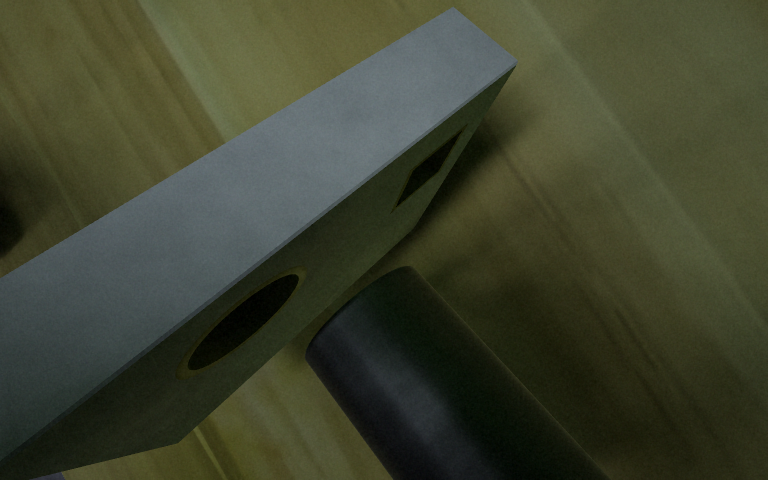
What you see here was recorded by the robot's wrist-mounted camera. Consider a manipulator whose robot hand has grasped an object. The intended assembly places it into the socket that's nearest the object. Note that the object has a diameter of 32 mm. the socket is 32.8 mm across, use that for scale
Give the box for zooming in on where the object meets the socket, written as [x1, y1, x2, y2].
[90, 10, 560, 480]
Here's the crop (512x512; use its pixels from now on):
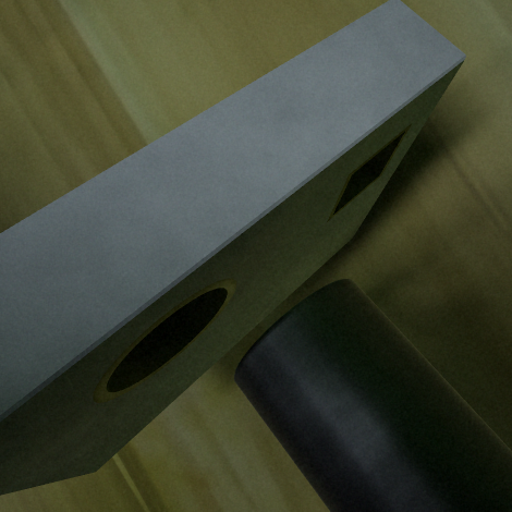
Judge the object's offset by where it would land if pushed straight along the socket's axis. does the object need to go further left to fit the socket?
yes
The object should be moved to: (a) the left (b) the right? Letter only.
a
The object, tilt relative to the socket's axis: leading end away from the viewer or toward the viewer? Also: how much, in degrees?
9 degrees away
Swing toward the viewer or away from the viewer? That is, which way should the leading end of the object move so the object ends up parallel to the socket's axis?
Toward
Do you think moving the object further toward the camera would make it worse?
Yes
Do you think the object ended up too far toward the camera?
Yes
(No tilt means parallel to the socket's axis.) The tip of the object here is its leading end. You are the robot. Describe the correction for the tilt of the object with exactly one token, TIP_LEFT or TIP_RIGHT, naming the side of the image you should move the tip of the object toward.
TIP_LEFT
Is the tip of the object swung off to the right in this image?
Yes.
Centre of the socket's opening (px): (172, 338)
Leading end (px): (295, 329)
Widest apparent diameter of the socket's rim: 156 px
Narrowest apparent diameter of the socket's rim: 34 px
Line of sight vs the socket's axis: 77 degrees
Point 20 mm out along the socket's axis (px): (231, 404)
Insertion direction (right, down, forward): [-0.71, -0.69, 0.15]
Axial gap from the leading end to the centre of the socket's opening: 19 mm
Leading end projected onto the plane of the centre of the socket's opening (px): (235, 267)
